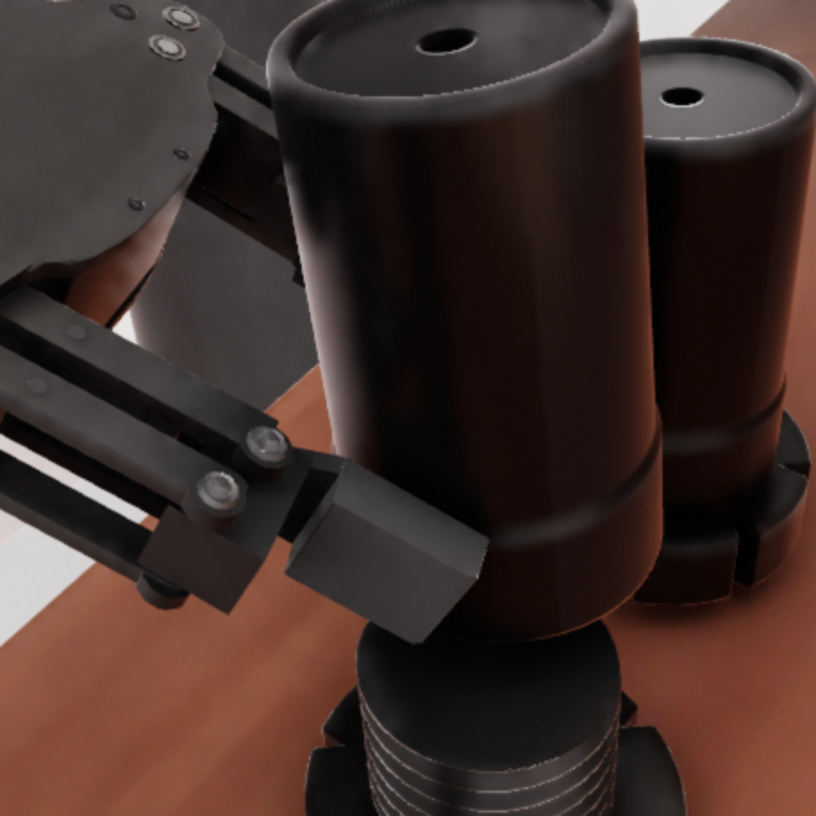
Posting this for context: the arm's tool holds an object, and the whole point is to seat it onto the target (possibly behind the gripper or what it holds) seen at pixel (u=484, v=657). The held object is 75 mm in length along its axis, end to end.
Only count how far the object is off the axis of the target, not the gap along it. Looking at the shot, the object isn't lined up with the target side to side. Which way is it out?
Right
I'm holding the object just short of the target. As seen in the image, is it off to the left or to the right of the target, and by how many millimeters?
To the right, 2.8 mm
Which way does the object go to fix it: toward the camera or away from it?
Toward the camera, 16.9 mm.
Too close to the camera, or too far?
Too far.
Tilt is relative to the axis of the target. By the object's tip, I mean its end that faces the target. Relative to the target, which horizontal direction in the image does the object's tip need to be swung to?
Left
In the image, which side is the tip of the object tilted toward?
Right
